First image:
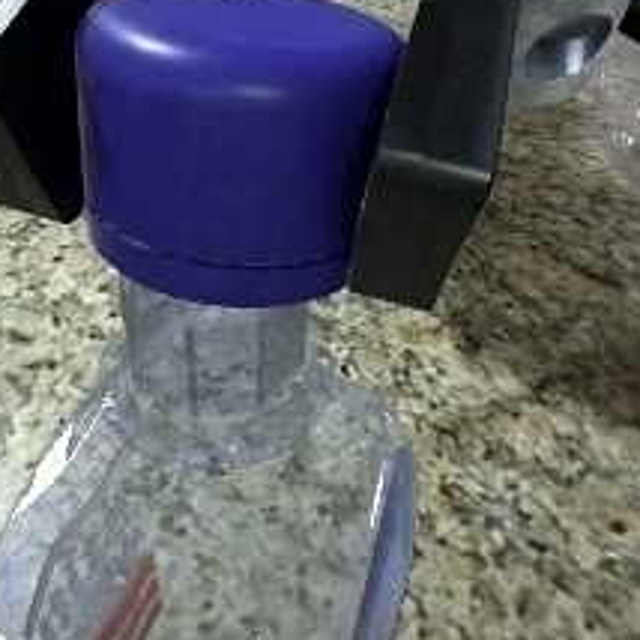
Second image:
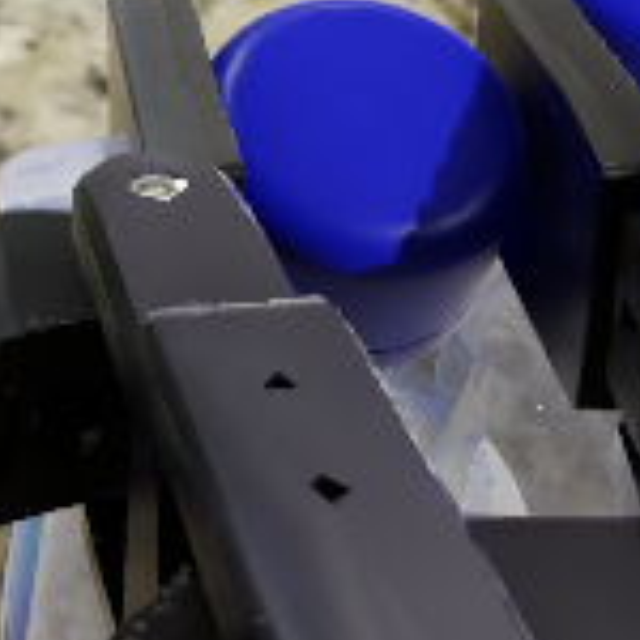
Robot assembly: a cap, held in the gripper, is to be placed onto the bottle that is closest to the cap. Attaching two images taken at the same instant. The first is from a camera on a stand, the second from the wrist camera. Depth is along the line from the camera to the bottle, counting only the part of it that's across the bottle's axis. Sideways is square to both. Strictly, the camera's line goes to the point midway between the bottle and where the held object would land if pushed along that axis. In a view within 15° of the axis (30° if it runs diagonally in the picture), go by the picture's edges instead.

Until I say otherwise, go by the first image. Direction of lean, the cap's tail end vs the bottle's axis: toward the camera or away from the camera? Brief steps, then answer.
If it were straight, the cap would be seen about 55° from end-on
It's seen about 60° from end-on
Its tail end leans 60 - 55 = 5° away from the camera, so its bottom points toward the camera
Final answer: away
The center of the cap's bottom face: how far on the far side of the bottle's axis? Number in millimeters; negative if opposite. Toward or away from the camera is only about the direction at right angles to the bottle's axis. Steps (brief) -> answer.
The first image: bottom at (238, 222), bottle at (213, 261)
The second image: bottom at (327, 234), bottle at (372, 364)
Let g be the gap along the axis, d the offset away from the first image's camera, and s the offset to the right in the first image
s ≈ 2.9 mm
In the first image it looks 3.9 mm out along the axis: 0.78 g + 0.63 d - 0.01 s = 3.9
In the second image it looks 9.8 mm out along the axis: 0.59 g - 0.56 d - 0.58 s = 9.8
Solving: g = 11.7 mm, d = -8.2 mm
Final answer: -8.2
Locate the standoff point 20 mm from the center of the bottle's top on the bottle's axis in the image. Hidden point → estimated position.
(207, 109)
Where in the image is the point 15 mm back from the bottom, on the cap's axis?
(249, 76)
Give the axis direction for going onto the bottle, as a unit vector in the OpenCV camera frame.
[-0.07, 0.78, 0.62]
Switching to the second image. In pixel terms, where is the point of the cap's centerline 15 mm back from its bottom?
(354, 146)
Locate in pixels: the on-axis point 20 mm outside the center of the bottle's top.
(417, 238)
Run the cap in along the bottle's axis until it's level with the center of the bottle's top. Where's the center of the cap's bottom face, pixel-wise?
(305, 305)
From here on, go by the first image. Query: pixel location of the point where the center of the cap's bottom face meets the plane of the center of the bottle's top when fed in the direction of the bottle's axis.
(239, 306)
